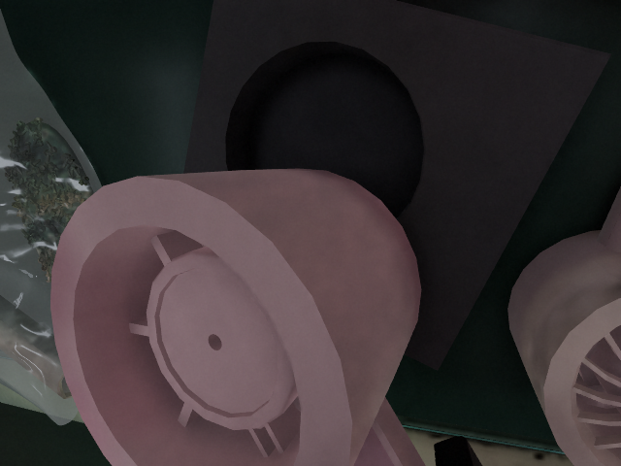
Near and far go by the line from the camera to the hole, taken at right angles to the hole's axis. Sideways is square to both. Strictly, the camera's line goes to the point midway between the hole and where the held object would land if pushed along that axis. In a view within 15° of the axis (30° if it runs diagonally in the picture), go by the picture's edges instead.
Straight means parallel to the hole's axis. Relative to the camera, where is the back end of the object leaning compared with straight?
Away from the camera
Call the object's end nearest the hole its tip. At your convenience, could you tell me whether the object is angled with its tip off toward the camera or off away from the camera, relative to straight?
Toward
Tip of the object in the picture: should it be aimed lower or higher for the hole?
higher
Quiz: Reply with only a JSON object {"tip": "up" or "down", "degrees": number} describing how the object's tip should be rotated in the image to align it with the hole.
{"tip": "up", "degrees": 6}
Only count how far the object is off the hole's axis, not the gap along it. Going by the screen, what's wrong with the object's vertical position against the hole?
It's low
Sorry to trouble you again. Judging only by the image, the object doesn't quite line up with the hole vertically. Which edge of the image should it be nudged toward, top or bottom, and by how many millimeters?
Top, 29 mm
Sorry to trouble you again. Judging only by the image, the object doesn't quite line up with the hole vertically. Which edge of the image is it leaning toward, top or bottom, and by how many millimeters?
Bottom, 29 mm
